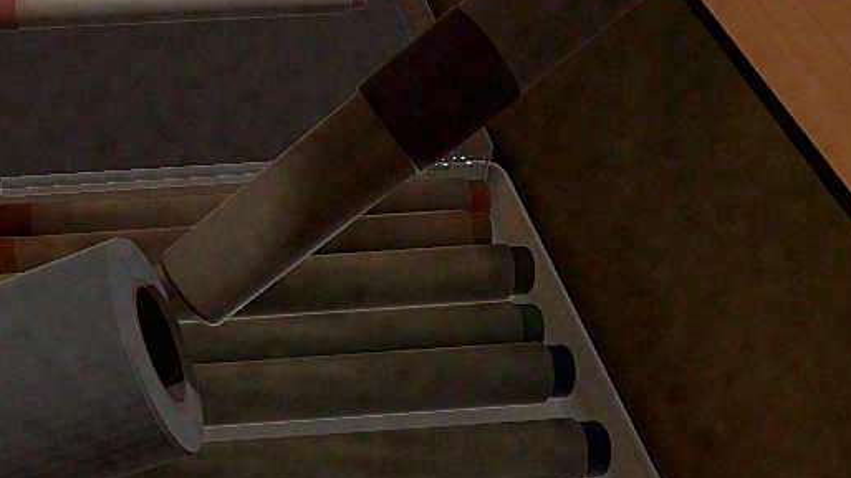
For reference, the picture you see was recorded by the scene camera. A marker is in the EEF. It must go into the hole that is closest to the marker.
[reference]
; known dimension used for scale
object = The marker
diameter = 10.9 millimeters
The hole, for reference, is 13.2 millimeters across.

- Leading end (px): (185, 293)
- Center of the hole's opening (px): (161, 345)
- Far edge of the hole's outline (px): (174, 339)
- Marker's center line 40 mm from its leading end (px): (505, 37)
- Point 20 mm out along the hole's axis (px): (341, 282)
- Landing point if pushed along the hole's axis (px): (151, 305)
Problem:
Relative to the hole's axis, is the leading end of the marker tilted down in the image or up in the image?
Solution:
Down
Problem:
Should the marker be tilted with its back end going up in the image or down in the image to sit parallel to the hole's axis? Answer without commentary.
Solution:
Down
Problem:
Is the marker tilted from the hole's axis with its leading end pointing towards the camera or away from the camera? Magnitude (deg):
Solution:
Away, 1°
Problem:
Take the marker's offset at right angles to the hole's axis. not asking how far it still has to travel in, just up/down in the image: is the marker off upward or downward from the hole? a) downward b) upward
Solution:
b
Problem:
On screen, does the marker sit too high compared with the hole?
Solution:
Yes
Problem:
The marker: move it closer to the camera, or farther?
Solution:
Closer
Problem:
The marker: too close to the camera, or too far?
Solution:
Too far
